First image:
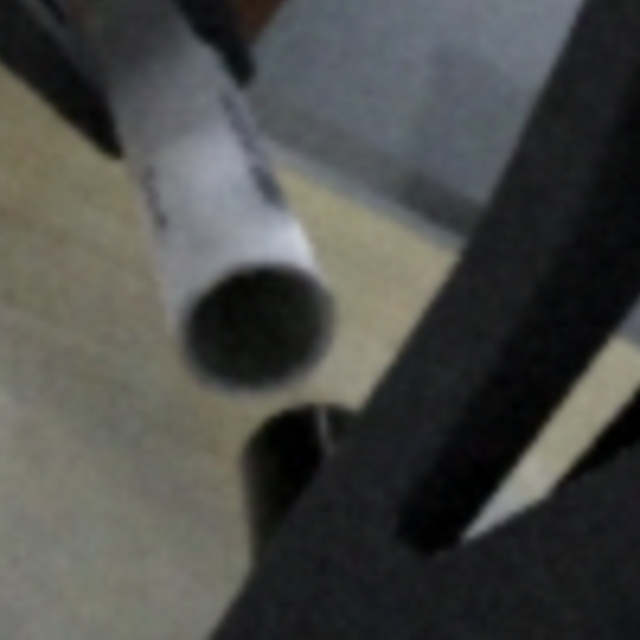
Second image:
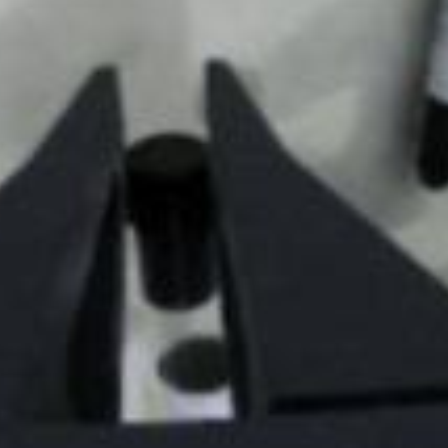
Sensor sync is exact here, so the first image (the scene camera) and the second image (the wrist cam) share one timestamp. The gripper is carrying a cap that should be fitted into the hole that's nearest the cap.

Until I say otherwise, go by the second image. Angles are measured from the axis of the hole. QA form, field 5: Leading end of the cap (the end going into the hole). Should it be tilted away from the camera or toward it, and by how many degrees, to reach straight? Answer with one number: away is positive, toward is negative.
5°
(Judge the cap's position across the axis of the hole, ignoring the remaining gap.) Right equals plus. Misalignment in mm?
-2 mm
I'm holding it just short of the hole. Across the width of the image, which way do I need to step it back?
To the right.
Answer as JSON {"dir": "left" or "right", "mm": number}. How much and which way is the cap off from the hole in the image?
{"dir": "left", "mm": 2}
